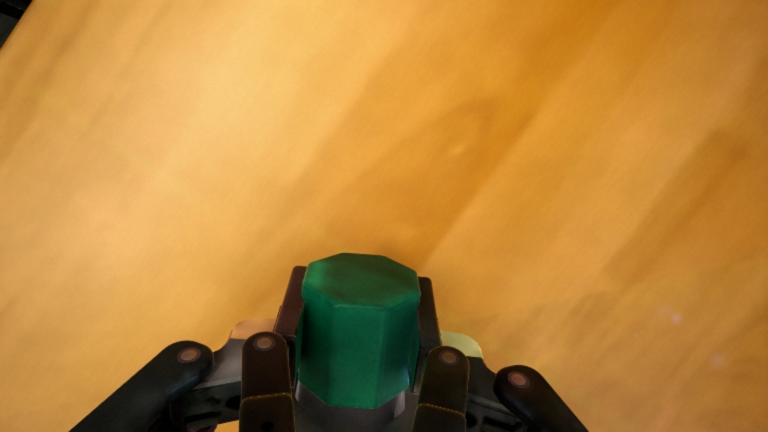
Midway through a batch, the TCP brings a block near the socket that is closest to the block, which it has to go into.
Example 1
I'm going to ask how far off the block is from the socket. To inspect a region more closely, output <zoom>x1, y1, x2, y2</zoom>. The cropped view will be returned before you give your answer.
<zoom>220, 222, 430, 432</zoom>
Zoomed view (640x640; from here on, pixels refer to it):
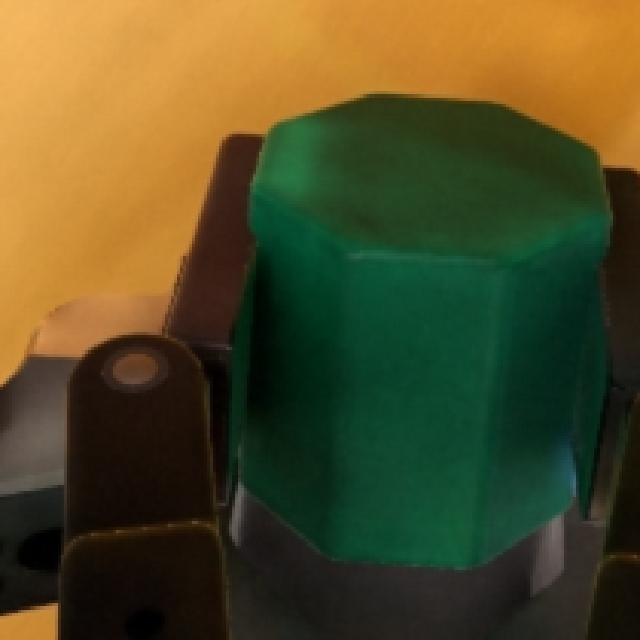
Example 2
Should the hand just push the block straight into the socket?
No. Tilt the block's tail end 4.3 degrees right and 12.2 degrees to the near side, pivoting on its leading end. Then slide it straight in.
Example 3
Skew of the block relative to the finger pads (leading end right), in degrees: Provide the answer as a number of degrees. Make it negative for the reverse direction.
0.8
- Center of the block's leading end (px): [408, 455]
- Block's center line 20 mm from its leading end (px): [421, 306]
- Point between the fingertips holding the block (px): [427, 212]
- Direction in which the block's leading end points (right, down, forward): [-0.09, 0.94, 0.34]
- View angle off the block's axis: 52.7 degrees
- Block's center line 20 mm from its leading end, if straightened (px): [430, 332]
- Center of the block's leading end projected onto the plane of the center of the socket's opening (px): [401, 495]
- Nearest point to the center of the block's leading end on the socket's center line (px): [409, 456]
